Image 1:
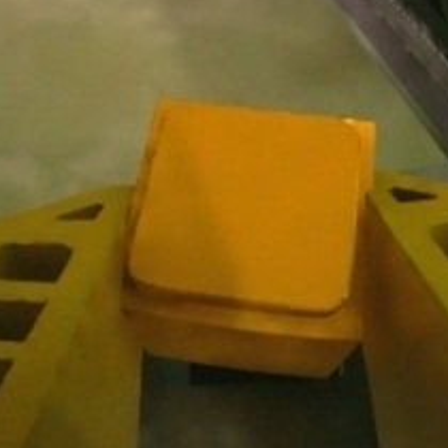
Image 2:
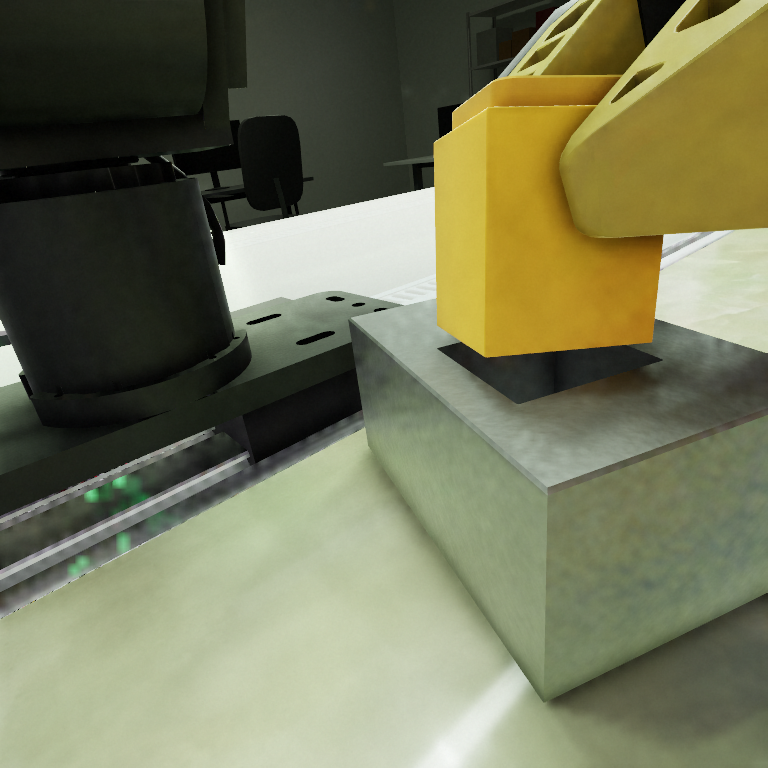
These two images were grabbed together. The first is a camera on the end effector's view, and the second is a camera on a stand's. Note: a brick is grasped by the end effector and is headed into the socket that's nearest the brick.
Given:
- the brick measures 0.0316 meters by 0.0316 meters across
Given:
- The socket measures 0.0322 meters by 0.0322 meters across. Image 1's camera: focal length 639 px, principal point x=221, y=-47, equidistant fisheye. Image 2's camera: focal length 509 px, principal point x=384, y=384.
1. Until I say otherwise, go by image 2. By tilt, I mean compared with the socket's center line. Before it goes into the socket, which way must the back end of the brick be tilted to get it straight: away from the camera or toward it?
The back end must be tilted 9.0° toward the camera.

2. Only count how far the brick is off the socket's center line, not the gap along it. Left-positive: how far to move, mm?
-1.6 mm

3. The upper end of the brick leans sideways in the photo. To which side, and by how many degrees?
Right, 1.8°

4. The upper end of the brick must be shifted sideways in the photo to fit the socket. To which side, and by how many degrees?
Left, 1.8°
